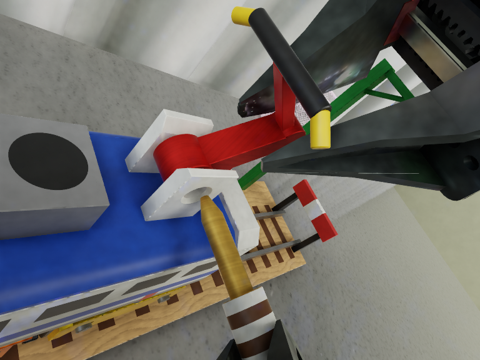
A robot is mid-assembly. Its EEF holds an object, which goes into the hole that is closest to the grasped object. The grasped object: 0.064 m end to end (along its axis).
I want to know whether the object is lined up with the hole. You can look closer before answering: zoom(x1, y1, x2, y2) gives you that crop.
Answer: zoom(150, 170, 250, 270)
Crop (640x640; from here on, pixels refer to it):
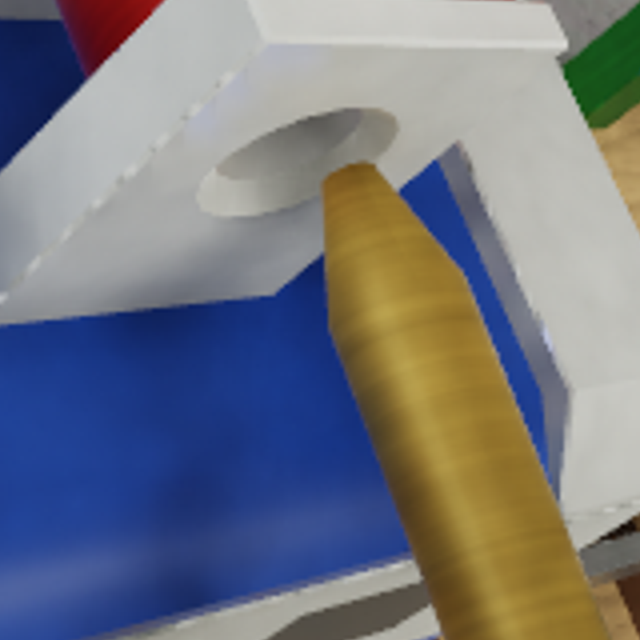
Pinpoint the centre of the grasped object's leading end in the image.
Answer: (347, 175)
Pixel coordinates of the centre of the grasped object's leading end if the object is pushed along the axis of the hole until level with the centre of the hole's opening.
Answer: (345, 169)
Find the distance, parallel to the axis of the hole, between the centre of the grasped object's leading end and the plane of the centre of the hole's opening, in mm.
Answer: 0.4 mm
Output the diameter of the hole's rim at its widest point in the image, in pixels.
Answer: 187 px
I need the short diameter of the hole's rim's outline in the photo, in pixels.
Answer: 64 px
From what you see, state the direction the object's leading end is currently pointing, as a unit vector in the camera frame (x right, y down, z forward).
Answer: [-0.38, -0.86, 0.34]
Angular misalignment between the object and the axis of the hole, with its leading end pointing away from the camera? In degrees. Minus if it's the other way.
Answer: 0
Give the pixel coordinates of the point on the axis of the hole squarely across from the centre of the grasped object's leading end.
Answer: (301, 166)
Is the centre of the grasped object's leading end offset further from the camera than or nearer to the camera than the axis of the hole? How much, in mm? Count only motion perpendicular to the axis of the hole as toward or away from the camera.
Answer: Further, 4.2 mm
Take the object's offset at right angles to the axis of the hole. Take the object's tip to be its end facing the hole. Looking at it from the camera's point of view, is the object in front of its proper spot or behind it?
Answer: behind
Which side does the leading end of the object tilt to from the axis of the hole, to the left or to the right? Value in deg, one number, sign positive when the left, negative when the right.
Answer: -1
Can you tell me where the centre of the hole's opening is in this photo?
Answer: (299, 160)
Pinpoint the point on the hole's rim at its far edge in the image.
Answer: (311, 188)
